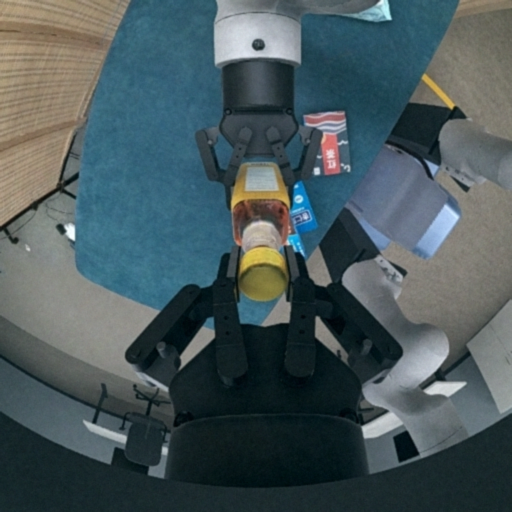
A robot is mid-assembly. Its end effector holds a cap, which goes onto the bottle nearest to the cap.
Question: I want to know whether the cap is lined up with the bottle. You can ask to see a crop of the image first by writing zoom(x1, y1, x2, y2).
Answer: zoom(210, 200, 310, 300)
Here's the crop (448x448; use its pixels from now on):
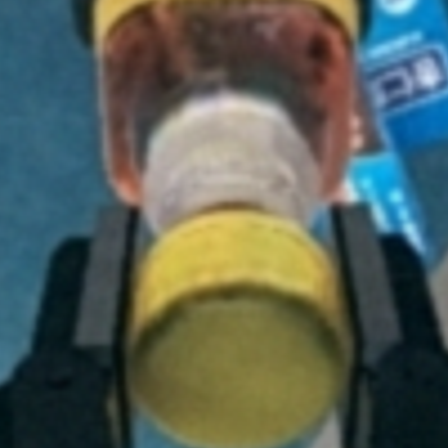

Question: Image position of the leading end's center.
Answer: x=235, y=291

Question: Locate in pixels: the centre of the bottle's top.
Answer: x=233, y=254

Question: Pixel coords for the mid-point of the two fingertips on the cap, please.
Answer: x=234, y=272

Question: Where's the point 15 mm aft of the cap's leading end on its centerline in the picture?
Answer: x=237, y=354

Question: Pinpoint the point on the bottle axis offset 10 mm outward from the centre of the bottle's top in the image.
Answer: x=235, y=289

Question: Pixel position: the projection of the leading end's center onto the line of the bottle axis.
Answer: x=236, y=325

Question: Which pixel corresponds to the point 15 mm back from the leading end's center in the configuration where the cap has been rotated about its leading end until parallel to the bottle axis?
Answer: x=237, y=353

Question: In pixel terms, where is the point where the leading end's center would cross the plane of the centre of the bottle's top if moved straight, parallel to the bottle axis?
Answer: x=233, y=221

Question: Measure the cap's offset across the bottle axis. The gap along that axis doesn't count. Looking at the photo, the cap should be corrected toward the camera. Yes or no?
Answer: No

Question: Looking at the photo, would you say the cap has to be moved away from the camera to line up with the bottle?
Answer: Yes

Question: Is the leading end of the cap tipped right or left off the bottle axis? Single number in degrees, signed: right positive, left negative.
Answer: 0

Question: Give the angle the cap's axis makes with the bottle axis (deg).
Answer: 1
